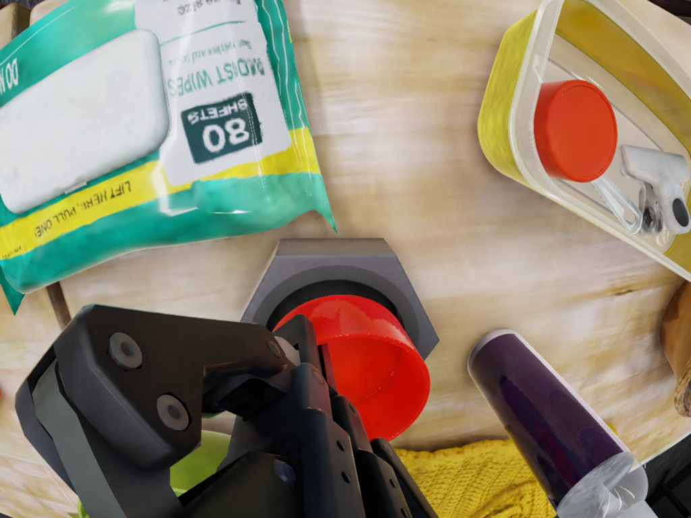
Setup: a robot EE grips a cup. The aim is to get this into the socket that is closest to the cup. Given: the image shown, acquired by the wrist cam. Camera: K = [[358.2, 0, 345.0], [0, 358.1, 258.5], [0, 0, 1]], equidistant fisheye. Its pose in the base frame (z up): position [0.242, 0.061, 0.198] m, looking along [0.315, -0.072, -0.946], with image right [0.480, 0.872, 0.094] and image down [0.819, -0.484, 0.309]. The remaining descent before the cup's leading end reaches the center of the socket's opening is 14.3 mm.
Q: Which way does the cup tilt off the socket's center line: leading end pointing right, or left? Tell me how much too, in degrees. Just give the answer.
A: left, 4°
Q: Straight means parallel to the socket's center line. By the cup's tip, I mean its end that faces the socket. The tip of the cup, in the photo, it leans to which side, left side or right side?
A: left
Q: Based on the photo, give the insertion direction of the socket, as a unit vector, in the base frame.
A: [0.00, 0.00, -1.00]
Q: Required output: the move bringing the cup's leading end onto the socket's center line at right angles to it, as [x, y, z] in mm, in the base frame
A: [3.2, -1.3, 0.0]
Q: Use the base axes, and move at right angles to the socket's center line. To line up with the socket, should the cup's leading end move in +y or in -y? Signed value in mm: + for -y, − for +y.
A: 1.3
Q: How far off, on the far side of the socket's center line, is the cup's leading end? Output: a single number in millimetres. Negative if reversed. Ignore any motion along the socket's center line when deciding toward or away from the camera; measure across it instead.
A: -3.5
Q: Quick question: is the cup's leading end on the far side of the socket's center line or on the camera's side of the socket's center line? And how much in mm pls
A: camera's side, 3.5 mm
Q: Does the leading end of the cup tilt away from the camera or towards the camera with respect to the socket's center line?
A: towards
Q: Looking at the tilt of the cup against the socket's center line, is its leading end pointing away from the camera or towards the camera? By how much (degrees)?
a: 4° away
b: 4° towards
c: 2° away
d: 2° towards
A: b
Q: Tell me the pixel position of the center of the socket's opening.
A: [335, 346]
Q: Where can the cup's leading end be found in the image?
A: [336, 355]
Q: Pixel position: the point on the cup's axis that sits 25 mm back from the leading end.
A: [344, 388]
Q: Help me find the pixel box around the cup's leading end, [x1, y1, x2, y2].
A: [265, 293, 403, 404]
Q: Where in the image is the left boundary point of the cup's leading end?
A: [266, 366]
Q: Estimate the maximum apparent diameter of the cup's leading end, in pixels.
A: 140 px
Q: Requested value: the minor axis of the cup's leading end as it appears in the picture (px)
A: 110 px
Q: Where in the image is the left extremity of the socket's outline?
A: [264, 354]
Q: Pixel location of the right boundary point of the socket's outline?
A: [405, 336]
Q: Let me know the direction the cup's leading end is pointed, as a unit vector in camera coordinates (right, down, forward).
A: [-0.17, -0.37, 0.91]
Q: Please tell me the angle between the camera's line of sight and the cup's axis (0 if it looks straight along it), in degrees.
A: 38°
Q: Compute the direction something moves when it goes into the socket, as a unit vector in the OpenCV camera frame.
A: [-0.09, -0.31, 0.95]
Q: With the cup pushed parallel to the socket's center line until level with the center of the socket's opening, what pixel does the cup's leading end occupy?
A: [334, 341]
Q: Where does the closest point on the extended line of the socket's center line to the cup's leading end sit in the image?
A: [337, 361]
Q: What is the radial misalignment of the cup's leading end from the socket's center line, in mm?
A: 3.5 mm
